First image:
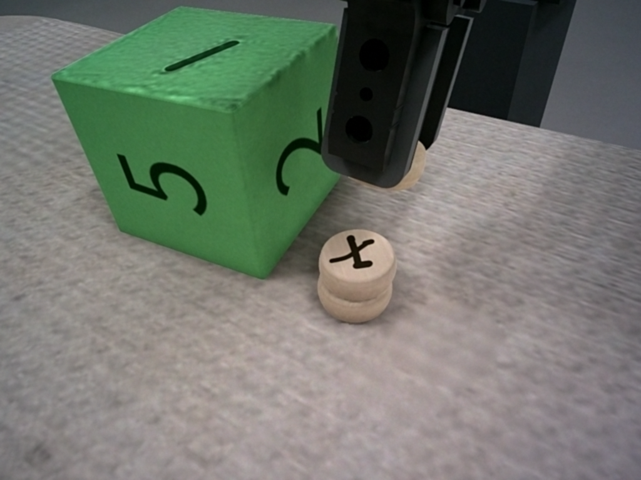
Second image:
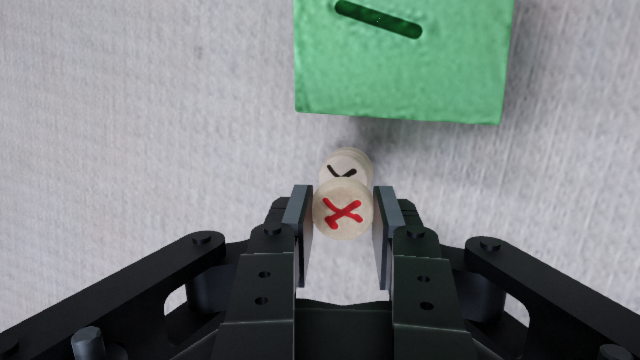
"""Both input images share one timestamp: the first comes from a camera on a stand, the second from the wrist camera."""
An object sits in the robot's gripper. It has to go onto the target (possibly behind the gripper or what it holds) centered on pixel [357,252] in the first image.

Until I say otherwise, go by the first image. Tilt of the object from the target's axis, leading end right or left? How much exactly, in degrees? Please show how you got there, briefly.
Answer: Leading end at x=376, y=172
10 mm back along its center line: x=385, y=139
If it were straight, that would be at x=377, y=141
The difference has a component of 8.5 px right
At about 3.7 px/mm, that's 8.5 / 3.7 = 2.3 mm
Its tail end leans asin(2.3 / 10) = 13° that way, so its leading end points left
Final answer: left, 13 degrees
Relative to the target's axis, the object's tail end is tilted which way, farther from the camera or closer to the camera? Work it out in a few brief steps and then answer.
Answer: Leading end at x=376, y=172
10 mm back along its center line: x=385, y=139
If it were straight, that would be at x=377, y=141
The difference has a component of 3.7 px farther from the camera
At about 1.99 px/mm, that's 3.7 / 1.99 = 1.9 mm
Its tail end leans asin(1.9 / 10) = 11° that way, so its leading end points closer to the camera
Final answer: farther
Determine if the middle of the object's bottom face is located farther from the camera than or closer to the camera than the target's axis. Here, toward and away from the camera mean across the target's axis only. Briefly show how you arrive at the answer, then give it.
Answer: The first image: leading end at x=376, y=172, target at x=357, y=252
The second image: leading end at x=342, y=203, target at x=342, y=180
Let g be the gap along the axis, d the offset away from the first image's camera, and s the offset to the right in the first image
s ≈ 5.3 mm
In the first image it looks 22.9 mm out along the axis: 0.71 g + 0.71 d - 0.02 s = 22.9
In the second image it looks 5.5 mm out along the axis: 0.34 g - 0.87 d + 0.34 s = 5.5
Solving: g = 26.4 mm, d = 6.0 mm
Final answer: farther
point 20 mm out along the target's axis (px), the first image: x=357, y=203
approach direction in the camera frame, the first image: [0.06, 0.72, 0.69]
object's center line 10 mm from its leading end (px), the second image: x=342, y=214
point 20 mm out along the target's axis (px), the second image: x=329, y=190
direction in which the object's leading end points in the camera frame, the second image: [0.06, -0.37, 0.93]
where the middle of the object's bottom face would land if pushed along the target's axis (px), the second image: x=358, y=187
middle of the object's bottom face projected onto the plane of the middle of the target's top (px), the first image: x=374, y=239
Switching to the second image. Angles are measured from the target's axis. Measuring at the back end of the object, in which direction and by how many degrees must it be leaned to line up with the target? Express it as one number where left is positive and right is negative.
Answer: +15°
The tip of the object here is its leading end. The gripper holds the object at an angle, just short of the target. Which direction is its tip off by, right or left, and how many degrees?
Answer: Left, 15 degrees
